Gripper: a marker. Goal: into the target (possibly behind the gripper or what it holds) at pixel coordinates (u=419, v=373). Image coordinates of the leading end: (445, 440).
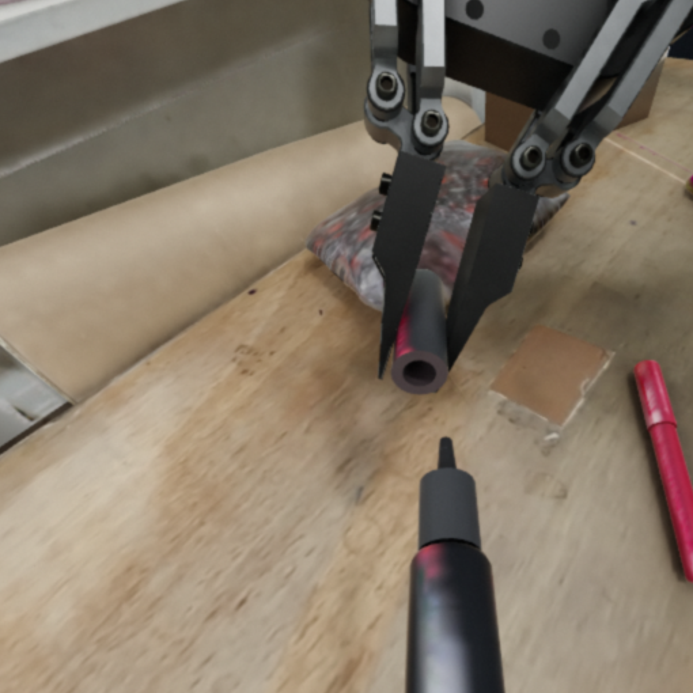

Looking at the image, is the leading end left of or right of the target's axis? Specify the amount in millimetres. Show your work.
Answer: Leading end at (445, 440), target at (419, 373)
Gap along the axis ≈ 22.5 mm
Pushed straight in, it lands at (443, 376)
Its miss has a component of 24.5 px right
Scale that way ≈ 3.72 px/mm
Offset = 24.5 / 3.72 = 6.6 mm
Answer: Right, 6.6 mm
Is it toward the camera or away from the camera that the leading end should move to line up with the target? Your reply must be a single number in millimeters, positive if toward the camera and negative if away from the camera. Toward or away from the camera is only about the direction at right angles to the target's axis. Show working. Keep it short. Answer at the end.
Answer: Leading end at (445, 440), target at (419, 373)
Gap along the axis ≈ 22.5 mm
Pushed straight in, it lands at (443, 376)
Its miss has a component of 3.3 px away from the camera
Scale that way ≈ 2.85 px/mm
Offset = 3.3 / 2.85 = 1.2 mm
Answer: 1.2
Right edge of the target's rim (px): (436, 373)
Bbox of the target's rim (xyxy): [402, 360, 436, 386]
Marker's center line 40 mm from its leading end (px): (452, 631)
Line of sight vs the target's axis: 40°
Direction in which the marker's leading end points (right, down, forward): [0.03, -0.66, 0.75]
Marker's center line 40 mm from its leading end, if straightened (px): (451, 630)
